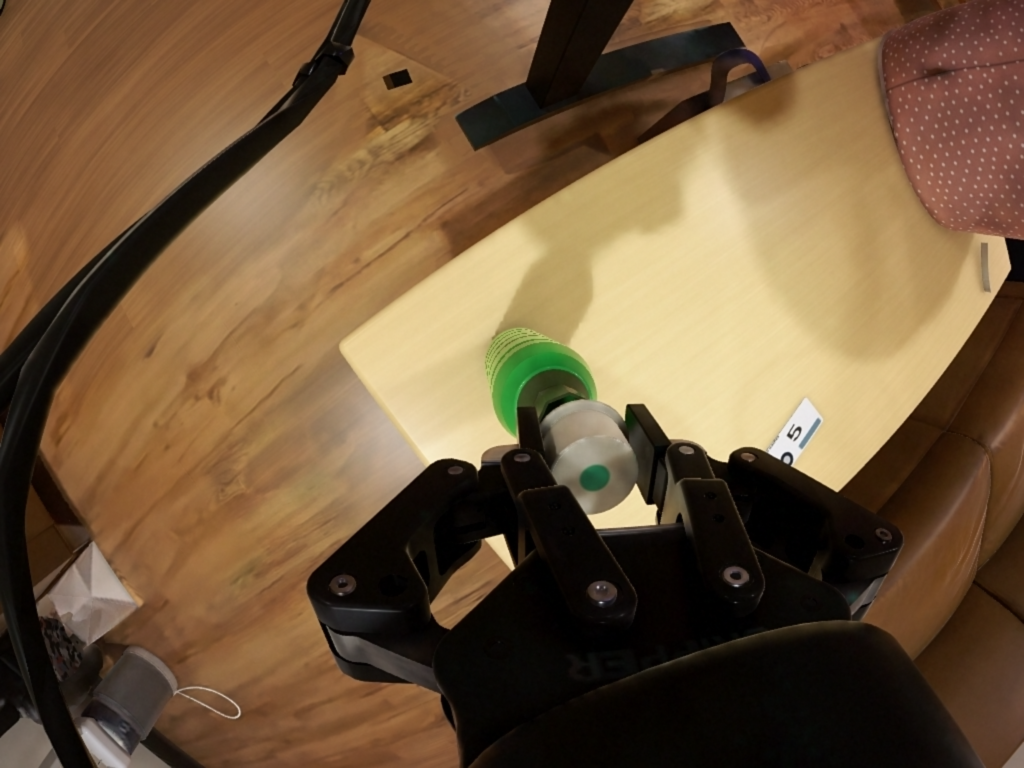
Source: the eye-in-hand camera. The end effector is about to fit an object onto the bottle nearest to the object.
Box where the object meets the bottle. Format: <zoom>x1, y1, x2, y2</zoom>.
<zoom>500, 350, 670, 520</zoom>
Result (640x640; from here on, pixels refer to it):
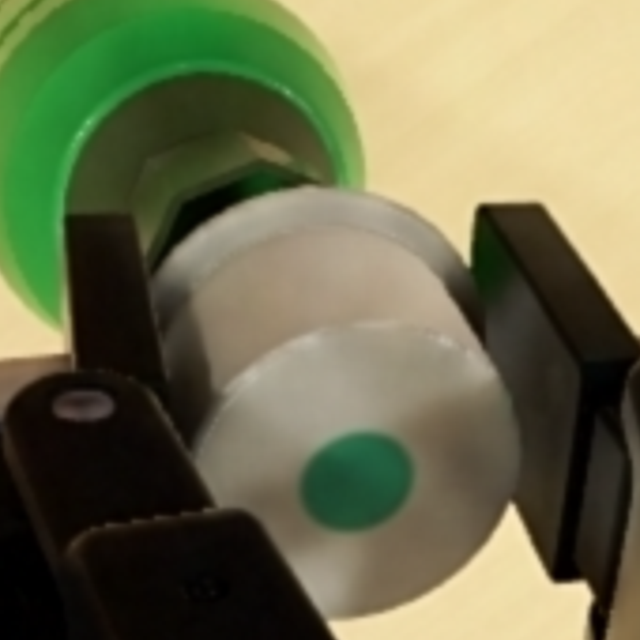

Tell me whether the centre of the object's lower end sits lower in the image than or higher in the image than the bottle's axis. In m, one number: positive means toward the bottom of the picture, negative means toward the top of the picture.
-0.0031

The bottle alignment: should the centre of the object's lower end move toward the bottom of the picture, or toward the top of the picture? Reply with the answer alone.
Down

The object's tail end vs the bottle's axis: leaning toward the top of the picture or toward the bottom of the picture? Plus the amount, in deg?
9.3° down

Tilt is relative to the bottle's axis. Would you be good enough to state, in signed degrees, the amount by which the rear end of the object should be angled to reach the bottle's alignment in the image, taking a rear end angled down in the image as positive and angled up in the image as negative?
-9.3°
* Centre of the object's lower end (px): [304, 356]
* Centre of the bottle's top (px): [255, 277]
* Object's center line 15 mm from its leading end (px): [337, 433]
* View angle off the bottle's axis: 20.1°
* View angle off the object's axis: 30.2°
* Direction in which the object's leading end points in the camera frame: [-0.06, -0.34, 0.94]
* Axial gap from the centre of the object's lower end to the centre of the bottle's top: 0.0396 m
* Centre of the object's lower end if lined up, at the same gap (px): [343, 384]
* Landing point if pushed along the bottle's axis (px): [223, 253]
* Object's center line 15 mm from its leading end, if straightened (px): [345, 408]
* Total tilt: 9.6°
